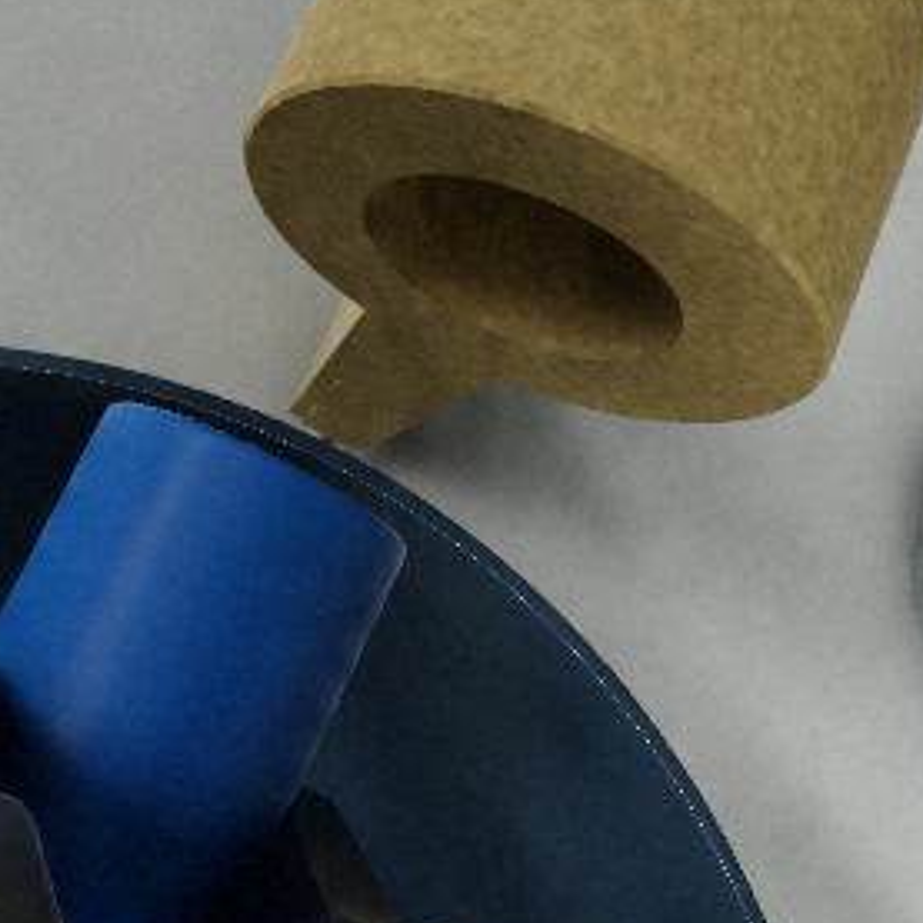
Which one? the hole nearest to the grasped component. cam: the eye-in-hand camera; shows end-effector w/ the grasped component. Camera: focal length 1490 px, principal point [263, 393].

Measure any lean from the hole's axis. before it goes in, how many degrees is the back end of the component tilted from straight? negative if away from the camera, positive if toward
-4°
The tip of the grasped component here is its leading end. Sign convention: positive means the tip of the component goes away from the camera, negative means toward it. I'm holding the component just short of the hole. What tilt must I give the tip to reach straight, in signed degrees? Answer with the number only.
4
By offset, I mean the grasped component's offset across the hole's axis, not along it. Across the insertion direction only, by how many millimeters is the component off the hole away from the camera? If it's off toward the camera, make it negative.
+1.8 mm
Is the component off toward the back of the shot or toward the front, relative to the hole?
Toward the back
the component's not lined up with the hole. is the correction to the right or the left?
to the right
